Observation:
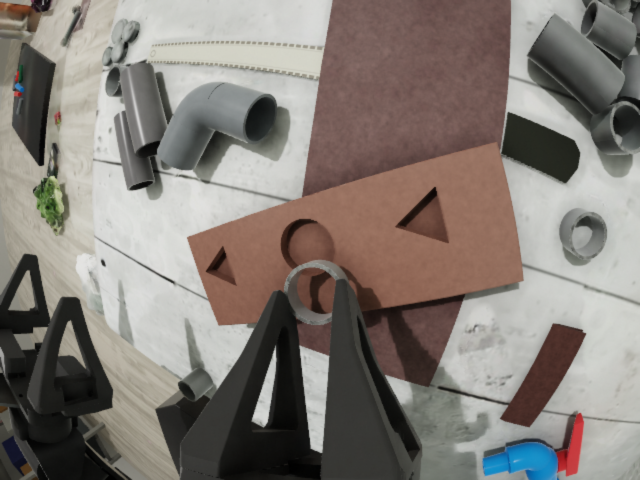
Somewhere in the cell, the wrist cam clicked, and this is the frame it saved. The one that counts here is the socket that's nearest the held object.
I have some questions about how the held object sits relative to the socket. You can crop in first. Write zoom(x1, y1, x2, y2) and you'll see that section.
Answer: zoom(240, 230, 410, 400)
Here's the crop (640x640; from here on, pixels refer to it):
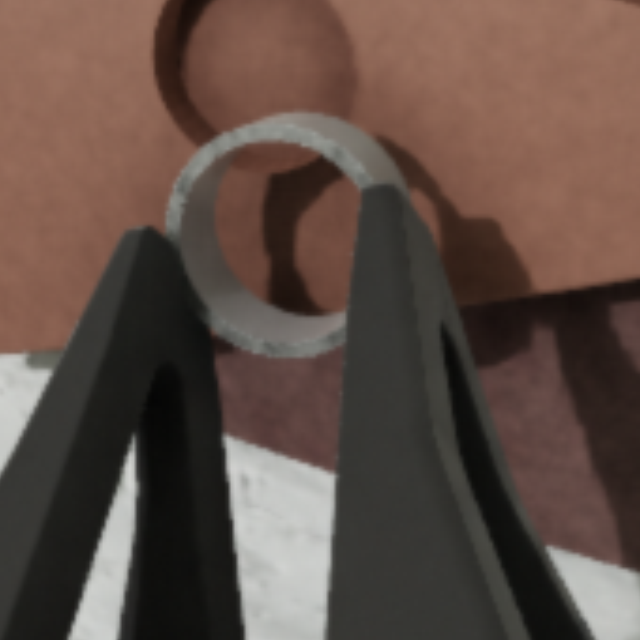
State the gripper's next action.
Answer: Tilt the held object's tail end 3 deg to the left and 10 deg toward the bottom of the picture, pivoting on its leading end. Move the held object 12.1 mm to the left and 15.5 mm toward the top of the picture. Then slide it straight in.
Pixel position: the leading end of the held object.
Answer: [305, 223]
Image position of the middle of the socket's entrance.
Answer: [250, 67]
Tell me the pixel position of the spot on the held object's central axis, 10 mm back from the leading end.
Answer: [278, 241]
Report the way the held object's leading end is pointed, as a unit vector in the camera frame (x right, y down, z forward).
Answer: [0.31, -0.06, 0.95]
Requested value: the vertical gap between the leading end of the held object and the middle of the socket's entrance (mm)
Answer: 11.2 mm
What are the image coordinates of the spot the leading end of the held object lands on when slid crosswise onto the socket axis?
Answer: [212, 90]
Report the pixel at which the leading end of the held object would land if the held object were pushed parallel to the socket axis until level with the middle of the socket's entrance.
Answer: [337, 191]
